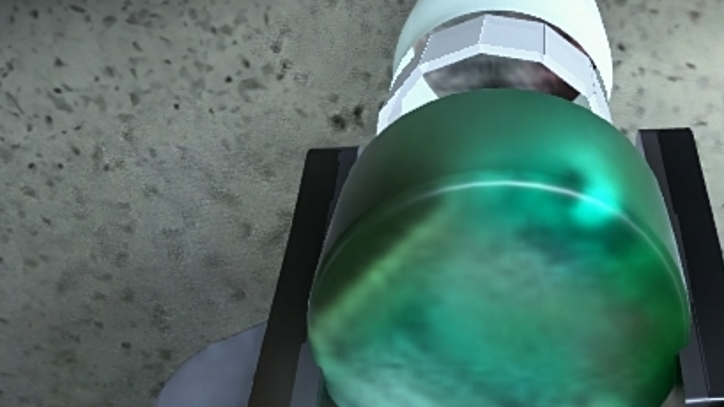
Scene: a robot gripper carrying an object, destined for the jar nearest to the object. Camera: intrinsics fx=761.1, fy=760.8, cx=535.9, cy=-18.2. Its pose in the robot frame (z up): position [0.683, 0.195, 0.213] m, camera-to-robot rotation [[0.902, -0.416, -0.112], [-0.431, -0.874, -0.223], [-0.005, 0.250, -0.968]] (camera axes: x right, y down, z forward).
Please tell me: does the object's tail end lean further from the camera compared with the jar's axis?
Yes

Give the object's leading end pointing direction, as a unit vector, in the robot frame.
[0.02, 0.11, -0.99]

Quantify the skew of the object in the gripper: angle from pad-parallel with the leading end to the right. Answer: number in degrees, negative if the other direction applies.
0

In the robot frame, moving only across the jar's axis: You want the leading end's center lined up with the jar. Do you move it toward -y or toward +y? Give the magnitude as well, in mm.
+y, 2 mm

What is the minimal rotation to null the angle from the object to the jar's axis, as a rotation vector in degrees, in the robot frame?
[-6, 1, 0]

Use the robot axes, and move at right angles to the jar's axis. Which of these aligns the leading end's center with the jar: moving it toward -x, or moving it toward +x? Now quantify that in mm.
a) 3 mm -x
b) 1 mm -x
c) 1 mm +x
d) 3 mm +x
b

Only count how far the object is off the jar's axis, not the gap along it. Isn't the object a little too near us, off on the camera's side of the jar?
No

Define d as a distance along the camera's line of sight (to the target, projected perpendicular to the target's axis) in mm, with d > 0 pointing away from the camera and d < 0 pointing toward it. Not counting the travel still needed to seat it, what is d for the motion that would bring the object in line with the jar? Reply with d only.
-1

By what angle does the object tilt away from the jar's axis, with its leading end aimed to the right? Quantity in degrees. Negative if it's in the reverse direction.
-2

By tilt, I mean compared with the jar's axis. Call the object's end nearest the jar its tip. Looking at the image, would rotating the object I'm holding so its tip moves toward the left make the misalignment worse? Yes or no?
Yes

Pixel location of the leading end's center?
(503, 233)

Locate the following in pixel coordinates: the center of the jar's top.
(494, 160)

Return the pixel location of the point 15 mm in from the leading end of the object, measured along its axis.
(500, 325)

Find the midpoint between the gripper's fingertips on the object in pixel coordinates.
(506, 173)

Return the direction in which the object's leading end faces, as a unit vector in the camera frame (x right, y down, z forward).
[-0.02, -0.36, 0.93]

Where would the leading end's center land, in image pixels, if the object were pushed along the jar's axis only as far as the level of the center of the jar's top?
(508, 166)

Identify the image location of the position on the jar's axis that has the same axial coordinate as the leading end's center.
(486, 225)
